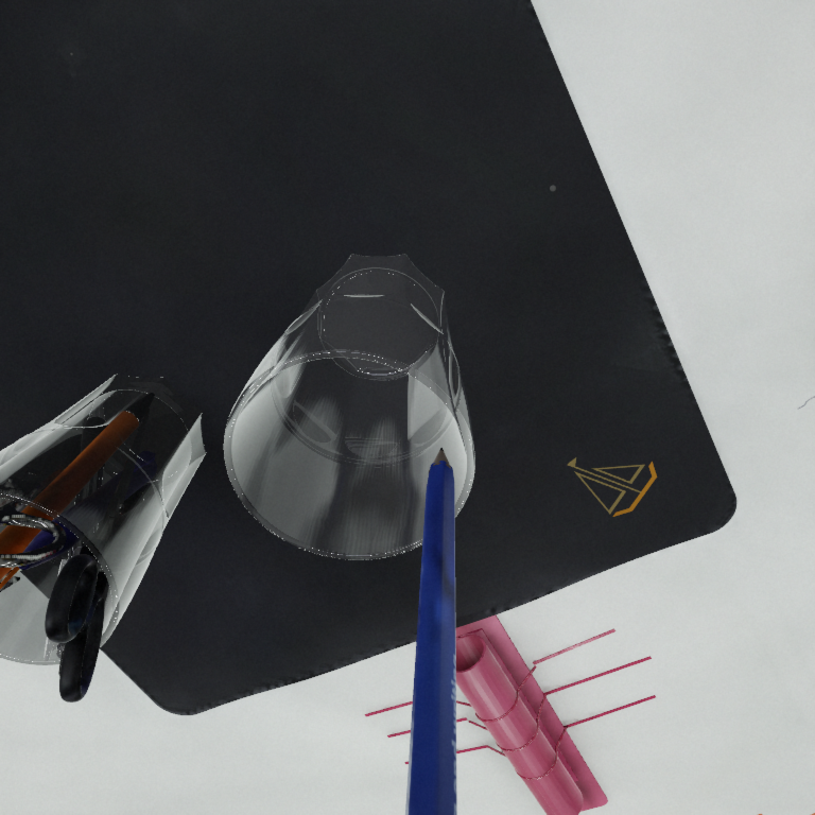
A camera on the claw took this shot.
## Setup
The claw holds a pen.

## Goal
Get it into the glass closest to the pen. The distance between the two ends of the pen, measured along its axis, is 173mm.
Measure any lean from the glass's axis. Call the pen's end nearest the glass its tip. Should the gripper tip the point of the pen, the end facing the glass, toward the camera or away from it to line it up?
Toward the camera
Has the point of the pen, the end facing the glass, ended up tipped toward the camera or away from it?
Away from it
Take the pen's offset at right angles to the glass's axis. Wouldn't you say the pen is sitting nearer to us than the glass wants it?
Yes
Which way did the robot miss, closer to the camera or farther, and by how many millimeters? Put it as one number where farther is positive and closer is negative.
-12 mm
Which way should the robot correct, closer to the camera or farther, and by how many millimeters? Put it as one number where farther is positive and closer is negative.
+12 mm
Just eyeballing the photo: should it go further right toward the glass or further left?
It should go further left.
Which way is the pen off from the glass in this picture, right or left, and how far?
Right, 27 mm
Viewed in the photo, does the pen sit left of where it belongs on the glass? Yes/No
No
